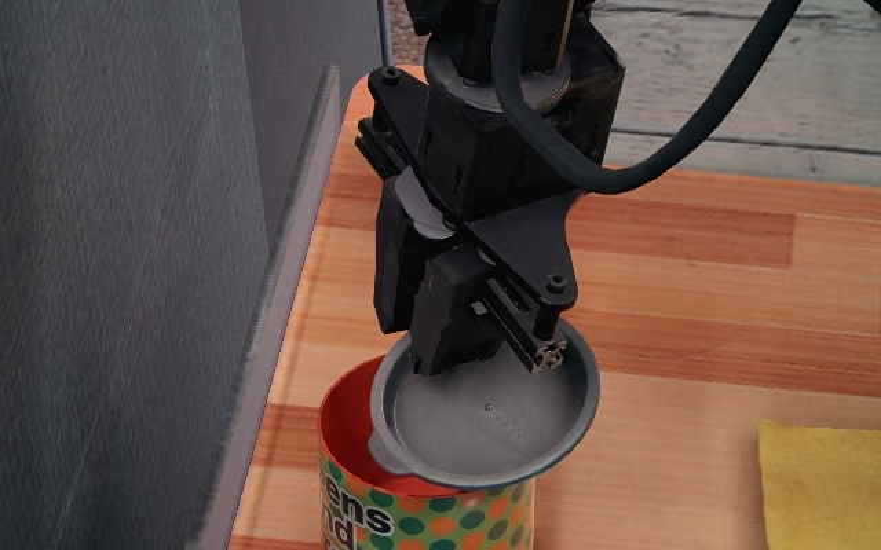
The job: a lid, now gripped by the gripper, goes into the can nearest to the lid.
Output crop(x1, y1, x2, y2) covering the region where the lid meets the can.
crop(140, 10, 680, 550)
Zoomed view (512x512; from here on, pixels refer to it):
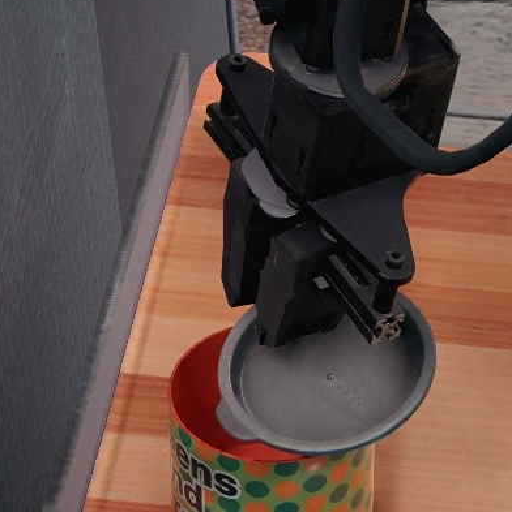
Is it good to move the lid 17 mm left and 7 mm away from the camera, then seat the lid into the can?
Not yet. Swing the lid's back end 9 deg right and 11 deg away from the camera, pivoting on its lower end. Then make that move, and slide it straight in.
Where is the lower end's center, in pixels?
(329, 374)
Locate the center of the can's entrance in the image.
(271, 389)
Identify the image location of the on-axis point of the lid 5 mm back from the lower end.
(327, 364)
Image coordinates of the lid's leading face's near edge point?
(332, 450)
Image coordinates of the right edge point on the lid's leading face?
(421, 366)
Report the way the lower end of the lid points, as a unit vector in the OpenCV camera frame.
[0.16, 0.62, 0.77]
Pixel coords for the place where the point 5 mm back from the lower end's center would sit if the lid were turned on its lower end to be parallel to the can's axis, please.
(329, 362)
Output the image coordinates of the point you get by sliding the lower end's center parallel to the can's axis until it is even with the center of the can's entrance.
(328, 404)
